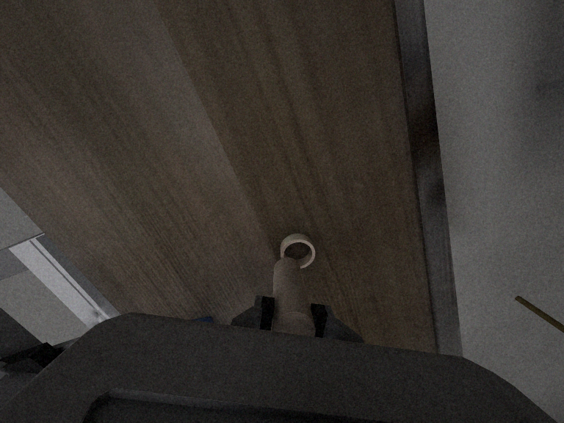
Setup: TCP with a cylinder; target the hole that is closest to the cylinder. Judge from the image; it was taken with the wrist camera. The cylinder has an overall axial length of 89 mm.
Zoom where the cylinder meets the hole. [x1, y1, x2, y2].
[150, 220, 350, 420]
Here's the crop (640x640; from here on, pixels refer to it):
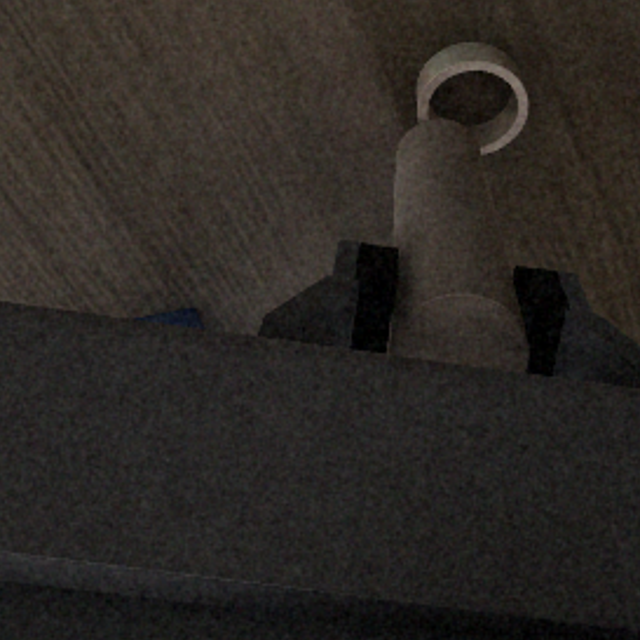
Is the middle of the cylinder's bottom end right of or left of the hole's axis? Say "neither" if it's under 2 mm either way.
left
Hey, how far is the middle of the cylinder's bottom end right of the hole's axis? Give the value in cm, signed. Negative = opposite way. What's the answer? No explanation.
-1.45
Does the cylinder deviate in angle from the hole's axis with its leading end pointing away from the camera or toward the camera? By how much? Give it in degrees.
10.6° away
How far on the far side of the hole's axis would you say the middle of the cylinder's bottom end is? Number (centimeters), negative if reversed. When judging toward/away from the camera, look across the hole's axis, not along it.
0.84
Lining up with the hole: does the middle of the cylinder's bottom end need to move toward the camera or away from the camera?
toward
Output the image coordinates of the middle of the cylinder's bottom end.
(438, 157)
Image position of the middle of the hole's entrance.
(472, 110)
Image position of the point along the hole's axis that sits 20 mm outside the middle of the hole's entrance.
(479, 144)
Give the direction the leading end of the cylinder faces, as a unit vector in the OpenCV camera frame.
[-0.02, -0.19, 0.98]
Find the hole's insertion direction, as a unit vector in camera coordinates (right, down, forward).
[-0.04, -0.37, 0.93]
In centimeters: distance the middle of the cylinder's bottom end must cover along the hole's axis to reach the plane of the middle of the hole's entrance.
1.29 cm
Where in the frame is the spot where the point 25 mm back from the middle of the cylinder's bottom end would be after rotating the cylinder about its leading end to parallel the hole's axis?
(443, 209)
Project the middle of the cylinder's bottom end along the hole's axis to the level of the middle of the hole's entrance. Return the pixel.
(436, 135)
